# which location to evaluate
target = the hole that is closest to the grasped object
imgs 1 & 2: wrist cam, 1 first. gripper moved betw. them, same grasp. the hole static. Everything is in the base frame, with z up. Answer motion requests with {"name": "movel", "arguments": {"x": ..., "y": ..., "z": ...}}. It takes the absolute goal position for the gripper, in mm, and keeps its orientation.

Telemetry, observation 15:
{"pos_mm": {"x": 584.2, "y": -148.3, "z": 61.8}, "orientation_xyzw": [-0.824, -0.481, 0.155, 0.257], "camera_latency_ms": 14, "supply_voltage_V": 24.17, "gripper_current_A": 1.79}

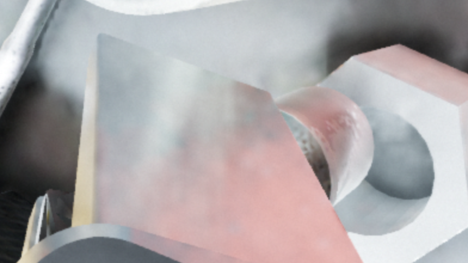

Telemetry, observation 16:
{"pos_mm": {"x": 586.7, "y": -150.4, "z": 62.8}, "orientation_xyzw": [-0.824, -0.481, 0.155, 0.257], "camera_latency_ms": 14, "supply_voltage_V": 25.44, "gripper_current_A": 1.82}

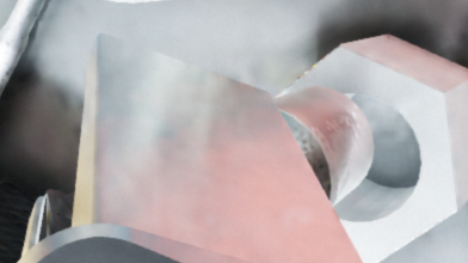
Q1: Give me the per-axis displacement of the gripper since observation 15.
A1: {"x": 2.5, "y": -2.1, "z": 1.0}
